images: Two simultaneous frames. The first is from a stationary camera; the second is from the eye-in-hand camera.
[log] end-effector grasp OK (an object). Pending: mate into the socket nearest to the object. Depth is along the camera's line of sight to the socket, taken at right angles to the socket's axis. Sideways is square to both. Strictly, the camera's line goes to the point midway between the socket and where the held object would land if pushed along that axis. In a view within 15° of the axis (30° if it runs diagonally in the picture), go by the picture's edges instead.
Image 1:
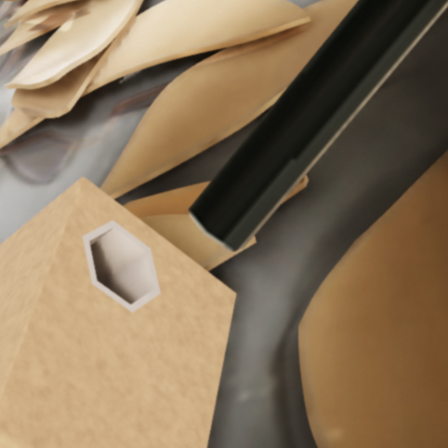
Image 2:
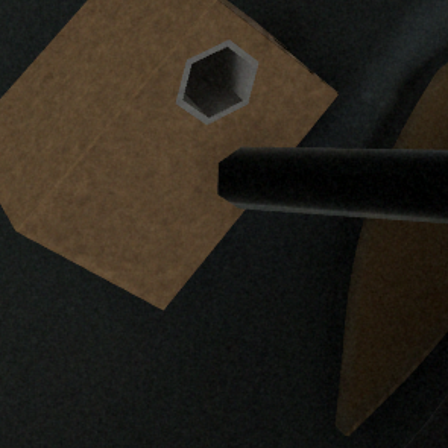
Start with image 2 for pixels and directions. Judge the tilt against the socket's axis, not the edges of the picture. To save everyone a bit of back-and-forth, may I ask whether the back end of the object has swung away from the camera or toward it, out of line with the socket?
Toward
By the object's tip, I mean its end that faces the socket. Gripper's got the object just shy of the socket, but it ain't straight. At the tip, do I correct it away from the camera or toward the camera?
Toward
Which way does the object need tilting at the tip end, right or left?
Right
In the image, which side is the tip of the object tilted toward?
Left
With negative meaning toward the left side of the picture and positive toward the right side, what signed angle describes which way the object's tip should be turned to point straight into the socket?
+23.4°
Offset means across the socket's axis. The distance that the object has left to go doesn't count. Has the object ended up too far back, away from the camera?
Yes
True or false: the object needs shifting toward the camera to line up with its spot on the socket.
True
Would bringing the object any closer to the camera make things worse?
No
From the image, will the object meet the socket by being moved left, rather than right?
No
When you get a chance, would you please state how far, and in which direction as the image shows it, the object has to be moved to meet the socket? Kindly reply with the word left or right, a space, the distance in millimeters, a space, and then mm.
right 7.7 mm
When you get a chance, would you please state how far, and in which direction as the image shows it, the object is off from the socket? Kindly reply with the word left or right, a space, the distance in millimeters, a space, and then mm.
left 7.7 mm
